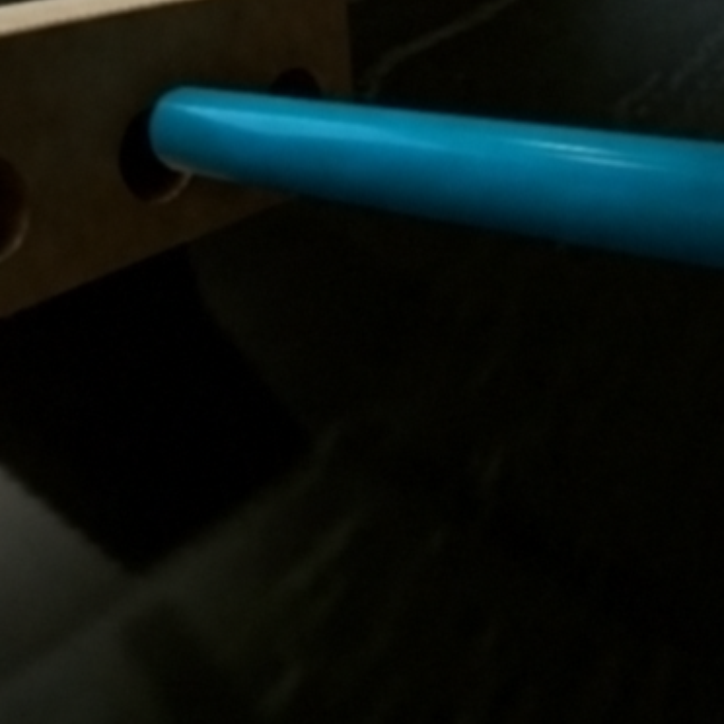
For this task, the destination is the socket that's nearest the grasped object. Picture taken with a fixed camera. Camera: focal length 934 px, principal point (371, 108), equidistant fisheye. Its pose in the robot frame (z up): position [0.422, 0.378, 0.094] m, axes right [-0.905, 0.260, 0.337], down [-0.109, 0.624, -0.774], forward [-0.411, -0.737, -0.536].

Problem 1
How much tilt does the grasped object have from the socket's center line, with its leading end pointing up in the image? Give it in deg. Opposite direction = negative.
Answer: 0
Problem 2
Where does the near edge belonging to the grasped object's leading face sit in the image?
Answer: (144, 121)
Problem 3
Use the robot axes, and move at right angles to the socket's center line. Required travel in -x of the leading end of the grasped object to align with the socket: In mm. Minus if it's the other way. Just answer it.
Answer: 0.1
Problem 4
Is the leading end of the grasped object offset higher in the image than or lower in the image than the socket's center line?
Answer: higher
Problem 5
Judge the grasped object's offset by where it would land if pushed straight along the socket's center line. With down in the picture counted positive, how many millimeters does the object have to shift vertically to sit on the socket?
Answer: 2.6 mm
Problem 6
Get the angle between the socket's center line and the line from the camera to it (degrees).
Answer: 40°
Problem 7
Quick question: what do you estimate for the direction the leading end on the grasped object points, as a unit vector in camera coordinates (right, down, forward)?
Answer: [-0.79, -0.08, 0.61]
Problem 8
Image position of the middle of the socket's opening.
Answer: (158, 154)
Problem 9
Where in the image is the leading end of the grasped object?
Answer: (175, 127)
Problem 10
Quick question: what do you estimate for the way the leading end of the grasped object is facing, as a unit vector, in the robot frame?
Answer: [0.47, -0.71, -0.53]
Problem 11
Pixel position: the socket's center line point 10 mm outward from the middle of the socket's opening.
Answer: (234, 168)
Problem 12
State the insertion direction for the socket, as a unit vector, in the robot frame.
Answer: [0.47, -0.71, -0.53]
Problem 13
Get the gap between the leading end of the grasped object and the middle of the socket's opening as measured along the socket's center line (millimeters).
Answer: 2.1 mm
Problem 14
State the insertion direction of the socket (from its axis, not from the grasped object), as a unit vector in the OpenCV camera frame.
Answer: [-0.79, -0.08, 0.61]
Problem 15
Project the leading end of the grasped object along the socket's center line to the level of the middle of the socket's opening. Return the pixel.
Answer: (160, 125)
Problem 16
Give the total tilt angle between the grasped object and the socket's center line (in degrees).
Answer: 0°
